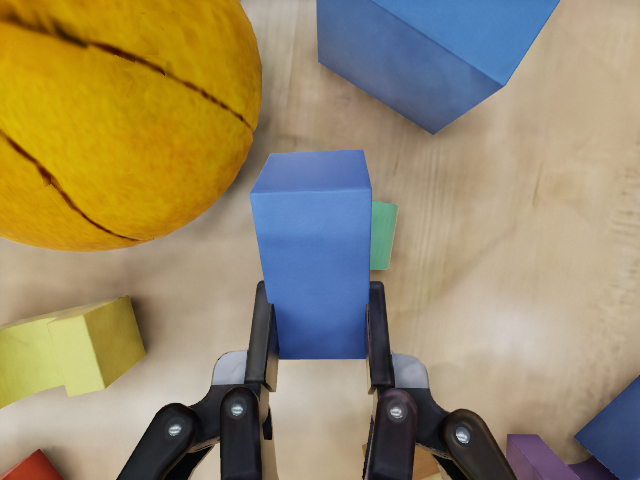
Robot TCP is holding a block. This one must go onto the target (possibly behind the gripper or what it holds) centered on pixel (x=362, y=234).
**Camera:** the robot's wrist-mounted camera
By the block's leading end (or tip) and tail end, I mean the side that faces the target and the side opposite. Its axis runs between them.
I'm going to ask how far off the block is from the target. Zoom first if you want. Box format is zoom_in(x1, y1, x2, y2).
zoom_in(200, 130, 430, 360)
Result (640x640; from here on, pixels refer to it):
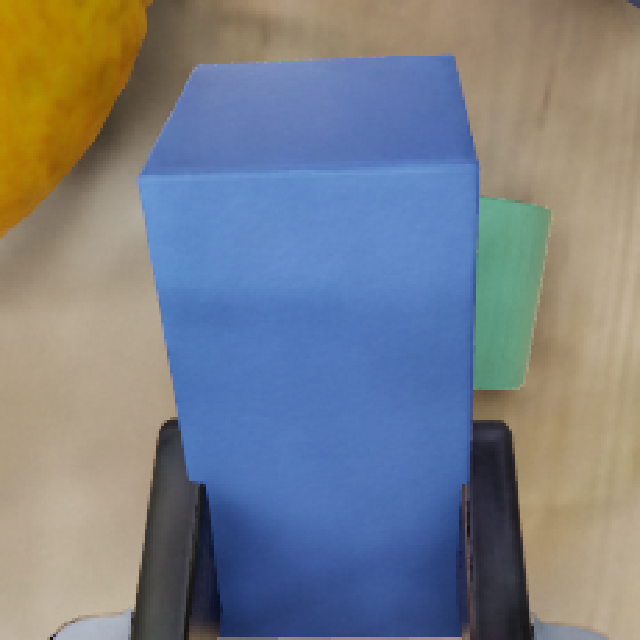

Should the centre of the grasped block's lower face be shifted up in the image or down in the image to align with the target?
Down

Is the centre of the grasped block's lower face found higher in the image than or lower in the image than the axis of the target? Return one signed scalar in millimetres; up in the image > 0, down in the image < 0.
1.9

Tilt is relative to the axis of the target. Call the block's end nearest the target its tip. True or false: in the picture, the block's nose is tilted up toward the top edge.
True

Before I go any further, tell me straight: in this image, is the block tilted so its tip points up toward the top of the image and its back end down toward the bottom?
Yes

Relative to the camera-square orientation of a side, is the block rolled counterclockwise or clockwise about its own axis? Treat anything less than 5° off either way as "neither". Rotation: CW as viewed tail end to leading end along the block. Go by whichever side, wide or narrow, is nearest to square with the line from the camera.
Counterclockwise

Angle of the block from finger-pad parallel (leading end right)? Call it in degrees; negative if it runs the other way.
-0.4

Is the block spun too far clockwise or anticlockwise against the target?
anticlockwise

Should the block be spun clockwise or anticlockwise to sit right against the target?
clockwise

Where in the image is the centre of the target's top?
[453, 290]

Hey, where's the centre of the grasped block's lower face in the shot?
[337, 287]

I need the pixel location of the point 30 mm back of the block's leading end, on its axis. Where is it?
[330, 403]

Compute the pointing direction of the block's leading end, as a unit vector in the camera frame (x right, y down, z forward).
[0.04, -0.53, 0.85]

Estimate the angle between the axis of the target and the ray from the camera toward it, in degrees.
7.7°

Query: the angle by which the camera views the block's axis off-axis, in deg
31.0°

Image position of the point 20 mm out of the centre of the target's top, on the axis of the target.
[467, 298]

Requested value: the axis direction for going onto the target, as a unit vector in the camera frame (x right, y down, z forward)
[0.01, -0.09, 1.00]

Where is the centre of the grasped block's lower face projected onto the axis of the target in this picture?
[469, 299]

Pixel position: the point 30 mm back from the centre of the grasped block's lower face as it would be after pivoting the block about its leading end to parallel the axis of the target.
[336, 303]

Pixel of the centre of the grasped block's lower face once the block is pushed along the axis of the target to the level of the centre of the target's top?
[338, 279]
